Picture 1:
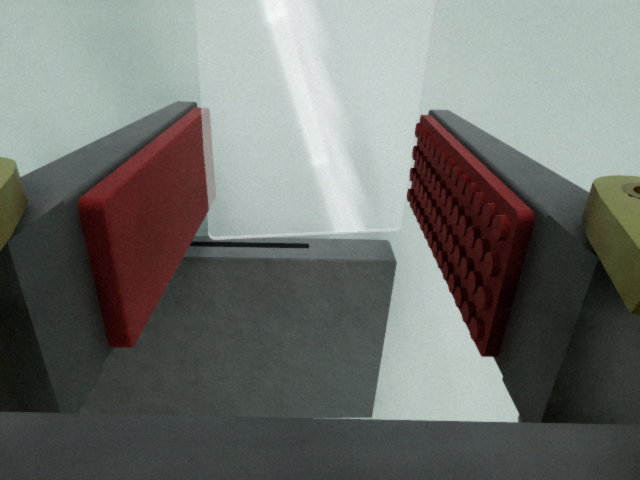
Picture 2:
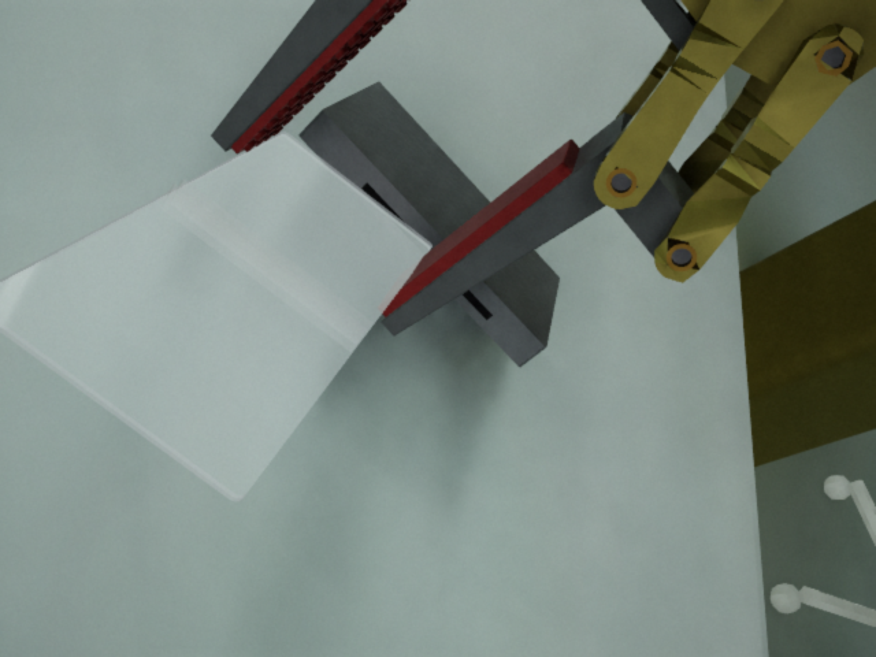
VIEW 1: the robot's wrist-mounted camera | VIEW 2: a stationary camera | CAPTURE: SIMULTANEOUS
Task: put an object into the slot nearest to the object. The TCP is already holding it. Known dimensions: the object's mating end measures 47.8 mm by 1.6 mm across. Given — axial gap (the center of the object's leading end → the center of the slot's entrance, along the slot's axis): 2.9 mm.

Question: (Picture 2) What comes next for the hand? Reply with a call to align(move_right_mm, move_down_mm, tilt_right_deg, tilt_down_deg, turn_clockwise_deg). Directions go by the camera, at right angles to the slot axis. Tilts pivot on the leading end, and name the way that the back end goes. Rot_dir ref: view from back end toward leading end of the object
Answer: align(17.7, 16.7, 3, -2, 10)

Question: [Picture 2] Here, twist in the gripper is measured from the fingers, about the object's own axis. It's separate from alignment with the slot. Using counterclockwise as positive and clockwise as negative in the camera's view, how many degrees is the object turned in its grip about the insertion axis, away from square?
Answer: +13°

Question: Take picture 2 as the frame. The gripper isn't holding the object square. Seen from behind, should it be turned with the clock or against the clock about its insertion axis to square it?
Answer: It should be turned with the clock.
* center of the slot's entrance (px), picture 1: (208, 244)
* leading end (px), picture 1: (309, 233)
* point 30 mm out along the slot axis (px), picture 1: (198, 121)
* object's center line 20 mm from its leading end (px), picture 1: (313, 154)
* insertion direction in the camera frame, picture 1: [-0.05, 0.86, 0.50]
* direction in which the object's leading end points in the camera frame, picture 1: [-0.06, 0.89, 0.45]
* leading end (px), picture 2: (358, 190)
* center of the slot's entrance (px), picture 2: (428, 252)
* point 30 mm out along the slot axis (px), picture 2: (401, 292)
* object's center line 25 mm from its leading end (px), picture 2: (323, 219)
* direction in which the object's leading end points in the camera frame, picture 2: [0.24, -0.42, 0.88]
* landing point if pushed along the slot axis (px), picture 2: (361, 187)
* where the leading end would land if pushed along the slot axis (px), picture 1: (308, 243)
